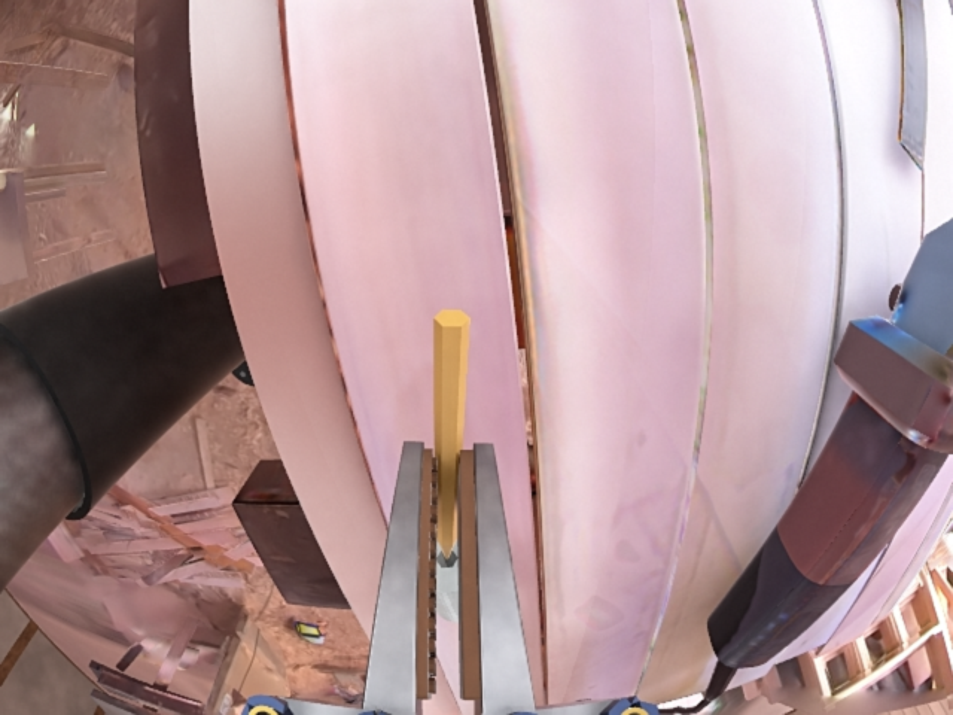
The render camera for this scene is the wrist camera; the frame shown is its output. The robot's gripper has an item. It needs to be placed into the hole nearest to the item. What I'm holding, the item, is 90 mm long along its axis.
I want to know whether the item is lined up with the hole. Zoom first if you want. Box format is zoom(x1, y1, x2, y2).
zoom(390, 470, 540, 620)
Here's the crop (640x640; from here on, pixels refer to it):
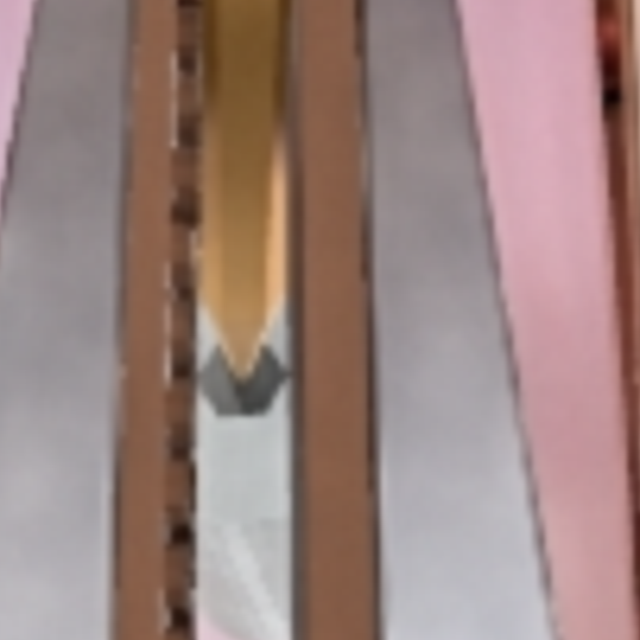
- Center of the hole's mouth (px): x=241, y=378
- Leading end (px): x=241, y=375
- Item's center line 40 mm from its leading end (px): x=245, y=74
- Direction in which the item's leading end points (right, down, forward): [-0.06, 0.80, 0.60]
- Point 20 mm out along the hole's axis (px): x=195, y=251
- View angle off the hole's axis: 27°
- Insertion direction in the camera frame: [0.10, 0.79, 0.61]
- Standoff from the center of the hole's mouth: 0.4 mm
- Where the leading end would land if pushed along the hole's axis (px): x=242, y=377
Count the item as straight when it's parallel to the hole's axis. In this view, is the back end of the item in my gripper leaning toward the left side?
No
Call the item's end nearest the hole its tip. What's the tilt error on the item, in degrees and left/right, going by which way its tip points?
9° left
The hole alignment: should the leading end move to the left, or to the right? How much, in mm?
Left, 0.1 mm
